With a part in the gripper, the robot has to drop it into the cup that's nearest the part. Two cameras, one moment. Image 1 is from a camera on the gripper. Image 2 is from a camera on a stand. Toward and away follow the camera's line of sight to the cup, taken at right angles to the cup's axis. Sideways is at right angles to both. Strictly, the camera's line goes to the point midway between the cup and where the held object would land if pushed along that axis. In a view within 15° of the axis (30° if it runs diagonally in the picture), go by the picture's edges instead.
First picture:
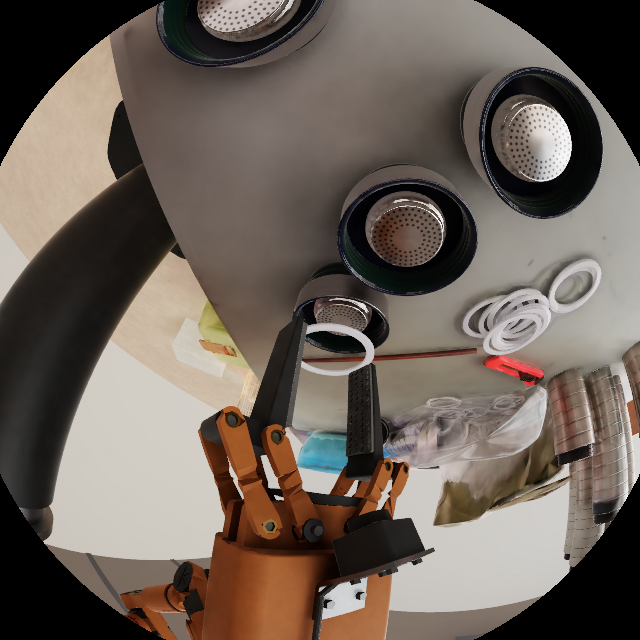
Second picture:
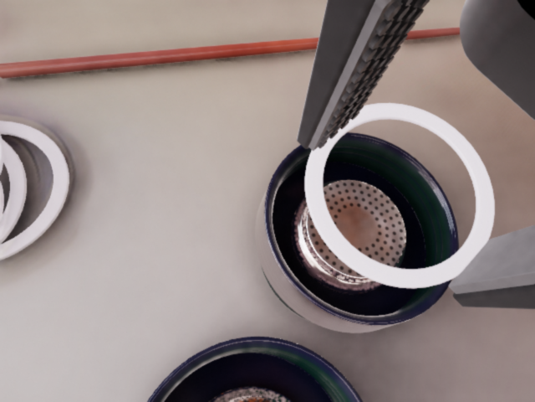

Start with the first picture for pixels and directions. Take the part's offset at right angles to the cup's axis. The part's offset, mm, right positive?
-4.2 mm
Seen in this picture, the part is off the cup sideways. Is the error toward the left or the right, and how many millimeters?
Toward the left, 4.2 mm
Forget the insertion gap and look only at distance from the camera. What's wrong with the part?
Too far from the camera.
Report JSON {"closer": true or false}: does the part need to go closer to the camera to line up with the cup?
{"closer": true}
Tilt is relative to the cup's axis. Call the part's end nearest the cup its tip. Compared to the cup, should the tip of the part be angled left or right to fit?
Right.
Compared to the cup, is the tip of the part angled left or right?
Left.
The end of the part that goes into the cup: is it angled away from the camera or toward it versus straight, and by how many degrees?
Away from the camera, 6°
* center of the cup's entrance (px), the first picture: (340, 329)
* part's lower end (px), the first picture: (330, 351)
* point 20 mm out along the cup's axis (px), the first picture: (336, 355)
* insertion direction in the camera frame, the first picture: [0.17, -0.79, 0.58]
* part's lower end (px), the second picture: (399, 190)
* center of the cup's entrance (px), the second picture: (365, 219)
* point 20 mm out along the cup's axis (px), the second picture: (392, 194)
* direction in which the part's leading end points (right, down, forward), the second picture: [-0.11, 0.32, 0.94]
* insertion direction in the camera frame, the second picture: [-0.19, 0.40, 0.90]
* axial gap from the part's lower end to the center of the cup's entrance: 16.1 mm
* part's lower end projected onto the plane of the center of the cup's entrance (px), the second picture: (377, 210)
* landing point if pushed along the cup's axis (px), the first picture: (333, 332)
